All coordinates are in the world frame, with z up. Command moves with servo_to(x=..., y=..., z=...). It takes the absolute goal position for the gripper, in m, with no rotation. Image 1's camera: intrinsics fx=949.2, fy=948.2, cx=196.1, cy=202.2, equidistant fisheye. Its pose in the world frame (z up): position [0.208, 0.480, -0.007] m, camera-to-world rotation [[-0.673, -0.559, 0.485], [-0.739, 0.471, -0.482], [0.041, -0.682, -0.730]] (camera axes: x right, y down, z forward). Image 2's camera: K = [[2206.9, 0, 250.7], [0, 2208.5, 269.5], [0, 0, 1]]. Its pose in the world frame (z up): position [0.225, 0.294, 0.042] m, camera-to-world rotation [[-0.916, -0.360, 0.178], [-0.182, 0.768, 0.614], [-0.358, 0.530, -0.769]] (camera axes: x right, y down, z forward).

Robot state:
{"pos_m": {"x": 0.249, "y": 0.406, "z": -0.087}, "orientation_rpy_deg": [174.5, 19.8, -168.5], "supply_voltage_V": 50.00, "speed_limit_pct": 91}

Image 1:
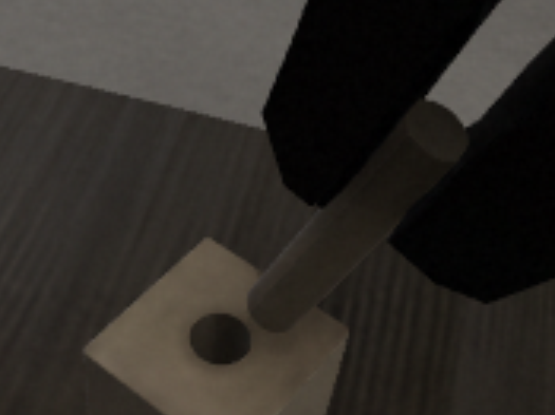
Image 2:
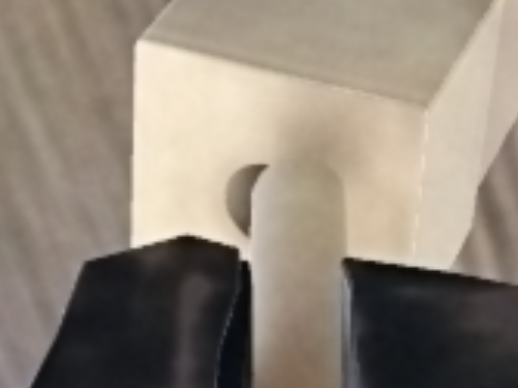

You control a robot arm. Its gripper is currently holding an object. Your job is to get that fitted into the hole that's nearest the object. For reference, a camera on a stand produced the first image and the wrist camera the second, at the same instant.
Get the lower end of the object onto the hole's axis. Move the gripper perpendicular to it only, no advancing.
servo_to(x=0.253, y=0.413, z=-0.087)
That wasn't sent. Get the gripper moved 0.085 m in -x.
servo_to(x=0.164, y=0.406, z=-0.087)
